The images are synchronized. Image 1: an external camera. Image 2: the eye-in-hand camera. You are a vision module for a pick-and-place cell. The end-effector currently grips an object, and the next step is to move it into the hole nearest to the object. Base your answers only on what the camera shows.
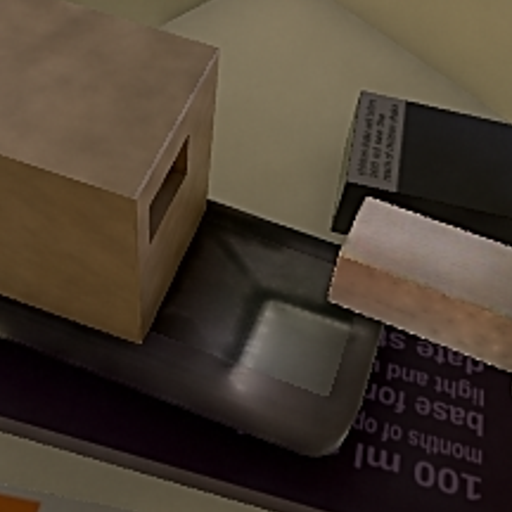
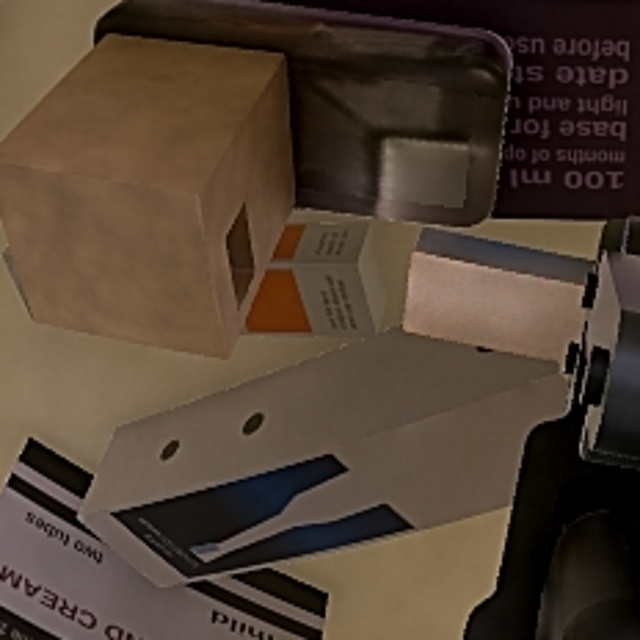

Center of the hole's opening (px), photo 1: [169, 188]
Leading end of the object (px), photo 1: [346, 246]
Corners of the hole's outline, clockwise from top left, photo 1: [188, 133], [186, 173], [149, 246], [148, 207]
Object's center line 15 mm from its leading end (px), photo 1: [424, 275]
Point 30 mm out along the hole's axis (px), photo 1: [317, 238]
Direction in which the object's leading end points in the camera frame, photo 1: [-0.92, -0.31, 0.23]
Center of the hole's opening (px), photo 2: [241, 256]
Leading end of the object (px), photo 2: [412, 277]
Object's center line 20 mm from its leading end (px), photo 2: [512, 298]
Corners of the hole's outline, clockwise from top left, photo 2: [245, 200], [255, 272], [238, 313], [225, 238]
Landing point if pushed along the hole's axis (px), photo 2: [240, 256]
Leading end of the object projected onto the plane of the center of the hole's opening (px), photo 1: [169, 187]

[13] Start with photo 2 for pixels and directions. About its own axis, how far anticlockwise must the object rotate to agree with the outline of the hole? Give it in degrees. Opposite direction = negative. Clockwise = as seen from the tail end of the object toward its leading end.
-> 12.4

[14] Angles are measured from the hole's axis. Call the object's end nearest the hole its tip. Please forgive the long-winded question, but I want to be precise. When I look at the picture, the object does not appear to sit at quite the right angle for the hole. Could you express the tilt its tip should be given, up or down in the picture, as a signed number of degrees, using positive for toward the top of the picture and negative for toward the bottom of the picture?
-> -6.7°

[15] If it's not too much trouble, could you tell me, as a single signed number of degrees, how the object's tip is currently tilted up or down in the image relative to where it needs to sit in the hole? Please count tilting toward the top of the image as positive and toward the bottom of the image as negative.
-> +6.7°

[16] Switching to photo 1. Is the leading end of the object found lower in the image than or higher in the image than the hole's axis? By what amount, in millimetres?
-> 0.3 mm higher

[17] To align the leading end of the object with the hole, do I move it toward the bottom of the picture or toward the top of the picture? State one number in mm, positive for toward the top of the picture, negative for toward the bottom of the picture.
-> -0.3
